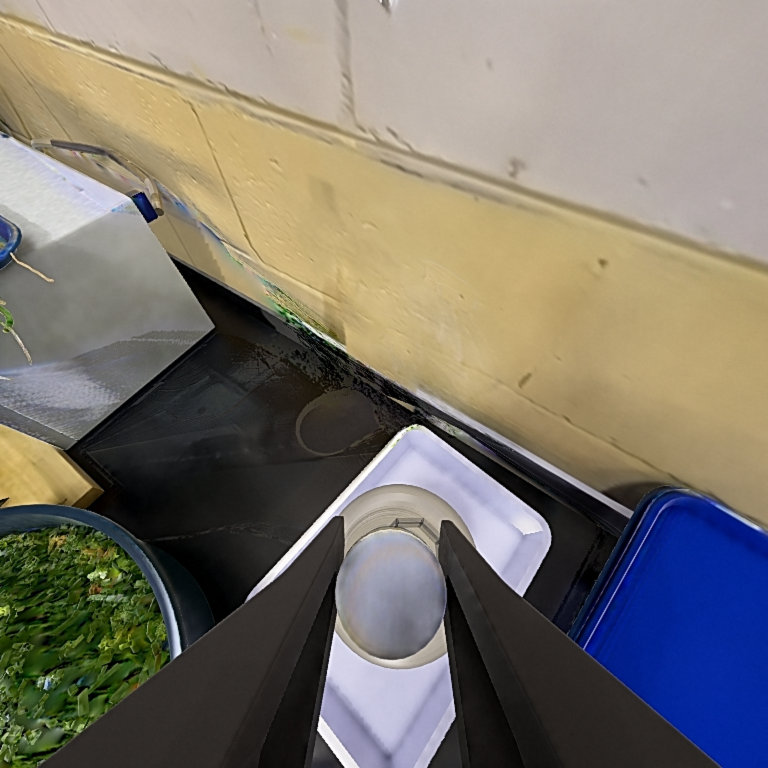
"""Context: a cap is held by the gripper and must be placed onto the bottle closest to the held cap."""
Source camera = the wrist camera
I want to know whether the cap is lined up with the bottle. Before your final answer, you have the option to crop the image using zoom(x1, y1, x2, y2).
zoom(240, 460, 510, 730)
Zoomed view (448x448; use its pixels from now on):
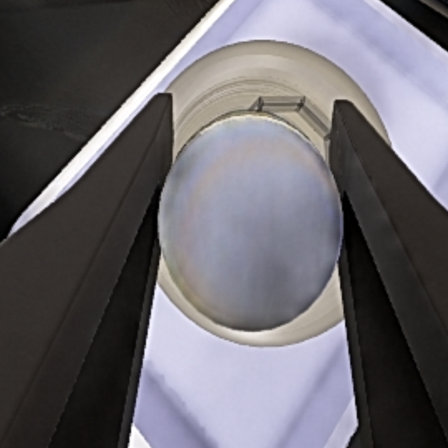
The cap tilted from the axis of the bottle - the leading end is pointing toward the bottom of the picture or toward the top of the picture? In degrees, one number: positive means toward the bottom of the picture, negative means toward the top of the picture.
-4
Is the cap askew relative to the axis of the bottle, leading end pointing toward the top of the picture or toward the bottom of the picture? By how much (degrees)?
4° up
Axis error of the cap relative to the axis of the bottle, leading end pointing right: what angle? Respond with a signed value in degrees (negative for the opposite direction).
+1
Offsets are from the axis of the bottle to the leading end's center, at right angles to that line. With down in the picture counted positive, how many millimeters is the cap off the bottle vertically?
9 mm
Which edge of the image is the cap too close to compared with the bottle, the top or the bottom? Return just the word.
bottom
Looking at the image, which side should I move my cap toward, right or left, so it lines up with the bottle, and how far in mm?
Right, 8 mm
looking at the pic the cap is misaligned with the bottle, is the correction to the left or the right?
to the right
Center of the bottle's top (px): x=284, y=156
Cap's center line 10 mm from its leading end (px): x=249, y=211
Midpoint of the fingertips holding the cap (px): x=251, y=122
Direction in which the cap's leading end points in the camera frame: [0.01, 0.45, 0.89]
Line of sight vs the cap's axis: 4°
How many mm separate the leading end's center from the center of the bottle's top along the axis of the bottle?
Can't tell exactly when looking along the axis: roughly 0 to 11 mm. A side view would help.
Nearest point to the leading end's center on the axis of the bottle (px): x=288, y=153
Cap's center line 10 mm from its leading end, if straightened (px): x=250, y=206
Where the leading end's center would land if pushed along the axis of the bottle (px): x=248, y=206
